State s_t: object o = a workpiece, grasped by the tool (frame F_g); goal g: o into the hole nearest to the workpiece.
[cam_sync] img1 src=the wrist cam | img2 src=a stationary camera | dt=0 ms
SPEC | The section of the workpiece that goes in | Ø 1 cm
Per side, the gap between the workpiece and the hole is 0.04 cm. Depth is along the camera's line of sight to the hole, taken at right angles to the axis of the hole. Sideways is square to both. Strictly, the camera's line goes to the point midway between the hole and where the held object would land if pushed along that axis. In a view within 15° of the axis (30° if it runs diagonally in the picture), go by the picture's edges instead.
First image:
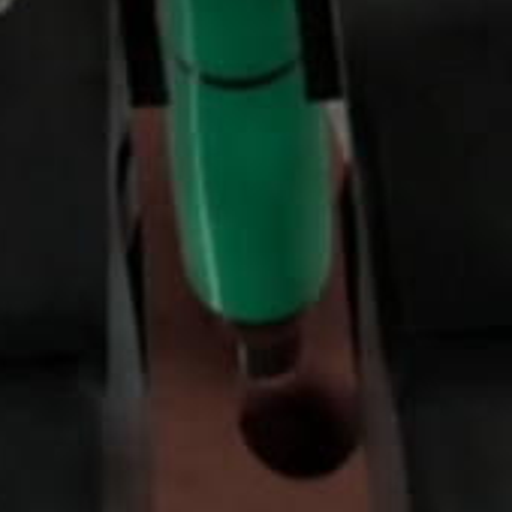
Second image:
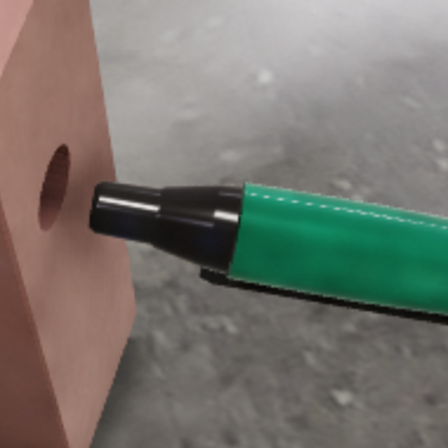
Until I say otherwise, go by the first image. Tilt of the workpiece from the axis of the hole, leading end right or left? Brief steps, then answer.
Leading end at [264, 349]
50 mm back along its center line: [240, 48]
If it were straight, that would be at [378, 108]
The difference has a component of 150.3 px left
At about 14.24 px/mm, that's 150.3 / 14.24 = 10.6 mm
Its back end leans asin(10.6 / 50) = 12° that way, so its leading end points right
=> right
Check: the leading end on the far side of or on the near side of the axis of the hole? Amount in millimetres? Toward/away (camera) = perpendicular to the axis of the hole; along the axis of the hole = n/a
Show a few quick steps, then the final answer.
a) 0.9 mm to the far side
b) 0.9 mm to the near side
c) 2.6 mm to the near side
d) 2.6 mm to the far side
The first image: leading end at [264, 349], hole at [300, 417]
The second image: leading end at [91, 205], hole at [54, 188]
Let g be the gap along the axis, d the offset away from the first image's camera, and s the offset to the right in the first image
s ≈ -5.3 mm
In the first image it looks 3.5 mm out along the axis: 0.36 g + 0.93 d + 0.03 s = 3.5
In the second image it looks 4.8 mm out along the axis: 0.96 g + 0.08 d - 0.26 s = 4.8
Solving: g = 3.3 mm, d = 2.6 mm
=> d
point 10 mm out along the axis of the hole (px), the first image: [321, 378]
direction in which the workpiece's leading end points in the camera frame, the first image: [0.07, 0.55, 0.83]
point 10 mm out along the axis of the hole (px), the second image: [135, 207]
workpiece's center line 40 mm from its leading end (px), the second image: [423, 262]
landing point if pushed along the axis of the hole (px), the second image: [64, 199]
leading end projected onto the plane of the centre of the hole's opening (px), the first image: [258, 362]
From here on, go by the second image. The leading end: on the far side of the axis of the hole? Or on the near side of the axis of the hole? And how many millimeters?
far side, 5.8 mm
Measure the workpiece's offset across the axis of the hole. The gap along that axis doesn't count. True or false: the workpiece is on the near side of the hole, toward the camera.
False
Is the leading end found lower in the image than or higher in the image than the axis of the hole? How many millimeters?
lower, 1.0 mm
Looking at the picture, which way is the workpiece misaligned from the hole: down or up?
Down
